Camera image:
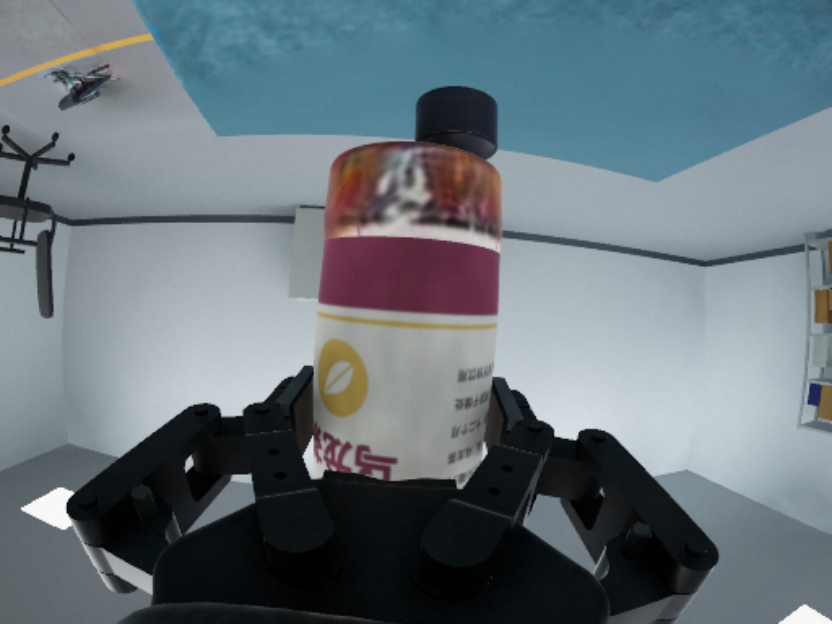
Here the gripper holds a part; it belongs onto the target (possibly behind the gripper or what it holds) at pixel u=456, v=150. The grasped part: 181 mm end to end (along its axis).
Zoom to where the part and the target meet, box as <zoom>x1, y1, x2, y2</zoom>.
<zoom>220, 0, 660, 440</zoom>
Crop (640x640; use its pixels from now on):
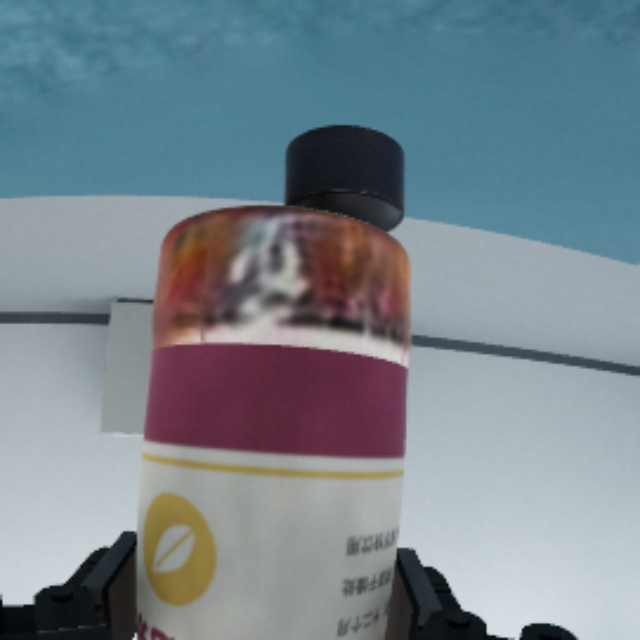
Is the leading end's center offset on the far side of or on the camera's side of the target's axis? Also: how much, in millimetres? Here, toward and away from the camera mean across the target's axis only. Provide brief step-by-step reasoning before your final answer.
Leading end at (286, 242), target at (343, 218)
Gap along the axis ≈ 5.4 mm
Pushed straight on, it lands at (287, 223)
Its miss has a component of 8.0 px away from the camera
Scale that way ≈ 1.61 px/mm
Offset = 8.0 / 1.61 = 5.0 mm
=> far side, 5.0 mm
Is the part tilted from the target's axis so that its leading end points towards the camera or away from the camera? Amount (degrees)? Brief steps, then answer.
If it were straight, the part would be seen about 68° from end-on
It's seen about 72° from end-on
Its tail end leans 72 - 68 = 4° away from the camera, so its leading end points towards the camera
=> towards, 4°
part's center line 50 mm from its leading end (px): (272, 437)
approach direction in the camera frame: [0.06, -1.00, 0.02]
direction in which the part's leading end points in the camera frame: [0.07, -1.00, -0.05]
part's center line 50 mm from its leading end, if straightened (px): (274, 437)
